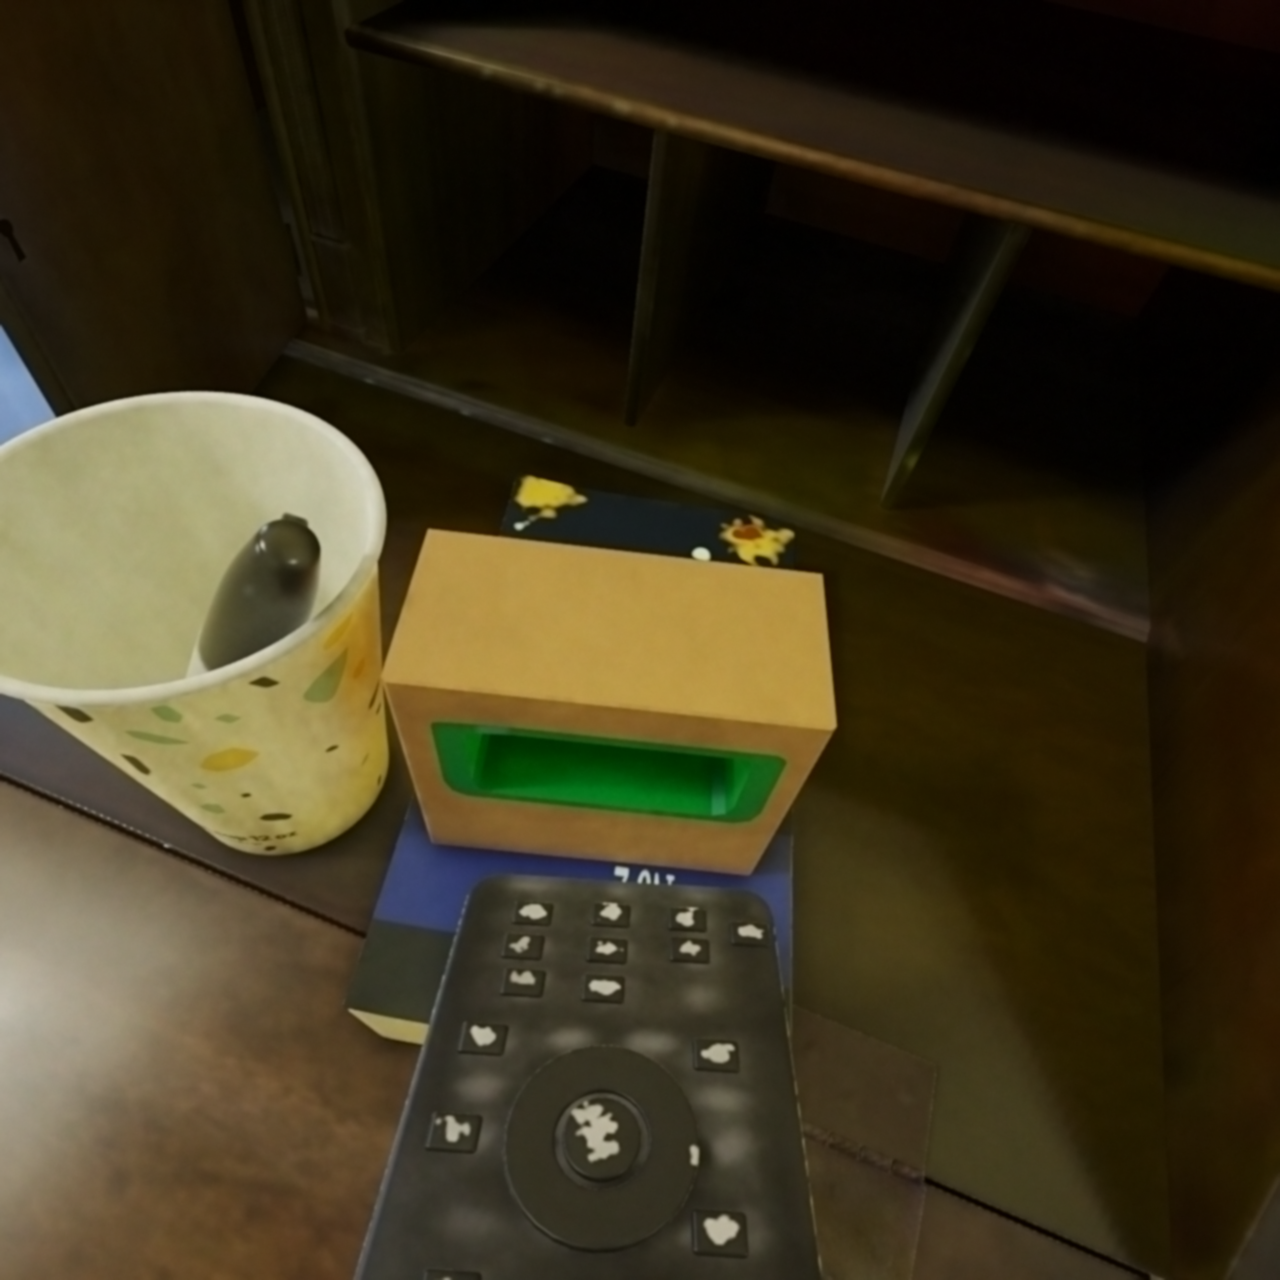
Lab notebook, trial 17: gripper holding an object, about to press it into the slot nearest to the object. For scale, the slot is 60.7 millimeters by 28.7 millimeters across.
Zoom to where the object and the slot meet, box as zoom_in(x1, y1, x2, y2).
zoom_in(210, 550, 940, 1280)
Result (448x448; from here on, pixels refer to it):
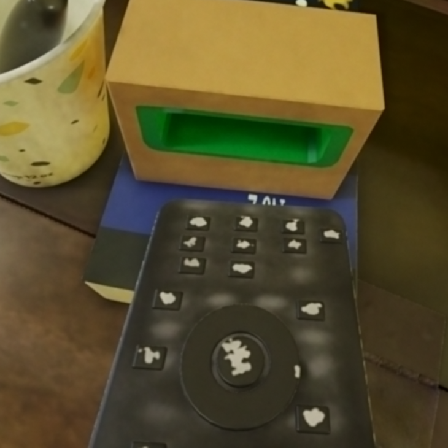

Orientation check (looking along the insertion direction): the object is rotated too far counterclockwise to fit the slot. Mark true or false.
True

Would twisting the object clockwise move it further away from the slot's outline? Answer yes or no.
No

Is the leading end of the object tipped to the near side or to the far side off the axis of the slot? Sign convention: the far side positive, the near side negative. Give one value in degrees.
24

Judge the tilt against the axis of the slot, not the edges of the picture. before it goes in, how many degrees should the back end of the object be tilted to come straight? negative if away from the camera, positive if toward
-24°

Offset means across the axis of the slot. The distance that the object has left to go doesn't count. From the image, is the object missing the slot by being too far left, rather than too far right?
No

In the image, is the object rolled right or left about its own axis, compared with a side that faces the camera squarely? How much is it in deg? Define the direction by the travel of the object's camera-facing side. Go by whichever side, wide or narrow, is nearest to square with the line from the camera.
left, 1 degree

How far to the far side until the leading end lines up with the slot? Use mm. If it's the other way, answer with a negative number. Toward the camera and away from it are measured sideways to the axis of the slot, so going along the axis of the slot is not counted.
0

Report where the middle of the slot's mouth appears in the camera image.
(242, 139)

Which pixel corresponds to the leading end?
(251, 227)

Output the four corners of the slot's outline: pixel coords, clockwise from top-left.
(155, 110), (334, 129), (318, 164), (161, 147)

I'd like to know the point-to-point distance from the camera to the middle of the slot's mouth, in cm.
17.7 cm

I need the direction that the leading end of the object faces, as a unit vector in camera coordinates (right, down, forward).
[0.04, -0.49, 0.87]

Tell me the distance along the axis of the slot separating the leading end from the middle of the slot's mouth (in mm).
31 mm

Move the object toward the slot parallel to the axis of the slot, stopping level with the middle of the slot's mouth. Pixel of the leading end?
(258, 140)
